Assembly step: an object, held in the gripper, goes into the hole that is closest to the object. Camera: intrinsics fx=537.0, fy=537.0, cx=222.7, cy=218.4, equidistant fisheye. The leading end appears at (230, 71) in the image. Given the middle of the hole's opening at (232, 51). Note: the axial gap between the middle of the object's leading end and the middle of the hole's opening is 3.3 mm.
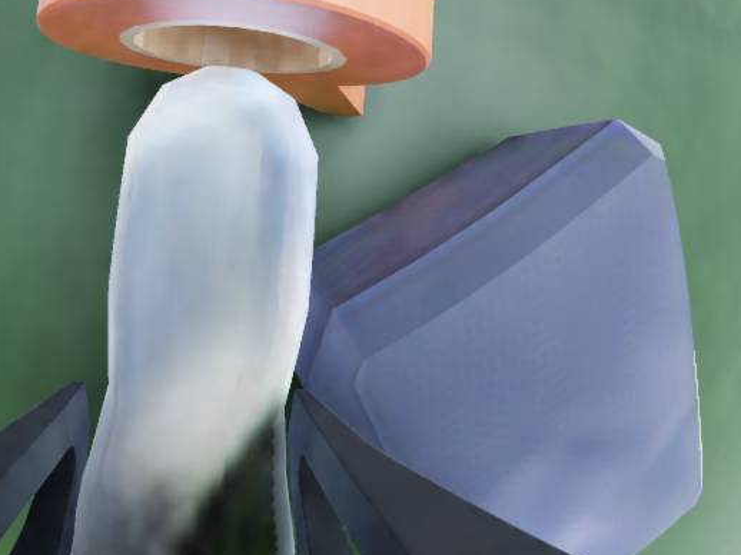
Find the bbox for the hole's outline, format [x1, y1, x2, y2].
[134, 24, 331, 70]
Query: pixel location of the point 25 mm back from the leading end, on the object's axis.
(216, 208)
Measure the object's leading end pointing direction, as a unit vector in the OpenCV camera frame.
[0.11, -0.99, -0.12]
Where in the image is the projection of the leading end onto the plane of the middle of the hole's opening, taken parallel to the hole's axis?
(232, 53)
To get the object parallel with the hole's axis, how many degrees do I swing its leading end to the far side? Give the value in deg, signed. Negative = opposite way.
1
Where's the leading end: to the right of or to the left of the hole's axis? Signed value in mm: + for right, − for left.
0
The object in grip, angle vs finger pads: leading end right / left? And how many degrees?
4 degrees right
